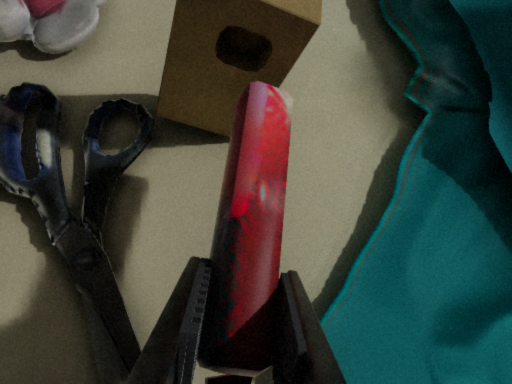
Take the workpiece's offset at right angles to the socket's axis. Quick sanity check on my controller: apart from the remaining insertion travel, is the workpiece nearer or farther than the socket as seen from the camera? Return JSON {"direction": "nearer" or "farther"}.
{"direction": "farther"}
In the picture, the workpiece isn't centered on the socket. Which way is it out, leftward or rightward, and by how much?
Rightward, 12.0 mm
